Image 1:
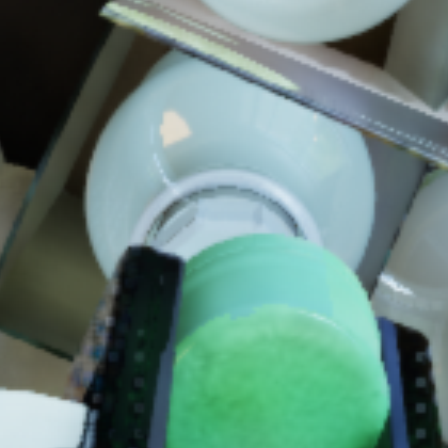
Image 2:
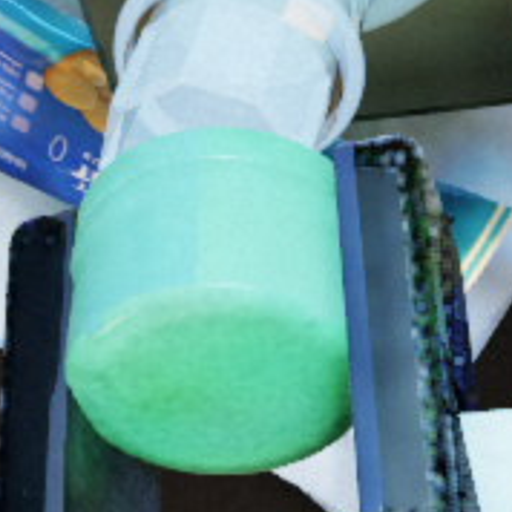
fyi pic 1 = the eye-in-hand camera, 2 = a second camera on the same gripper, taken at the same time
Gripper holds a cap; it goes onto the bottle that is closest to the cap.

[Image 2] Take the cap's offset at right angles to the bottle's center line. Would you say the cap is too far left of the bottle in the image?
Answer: No
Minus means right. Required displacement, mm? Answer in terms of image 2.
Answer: 3.9 mm
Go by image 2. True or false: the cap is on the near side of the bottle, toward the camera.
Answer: True
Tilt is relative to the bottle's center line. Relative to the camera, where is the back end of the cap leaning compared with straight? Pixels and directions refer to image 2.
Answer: Away from the camera
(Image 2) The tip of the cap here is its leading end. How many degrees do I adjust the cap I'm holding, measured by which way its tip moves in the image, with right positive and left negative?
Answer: 11°
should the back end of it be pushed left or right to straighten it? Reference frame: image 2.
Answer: left
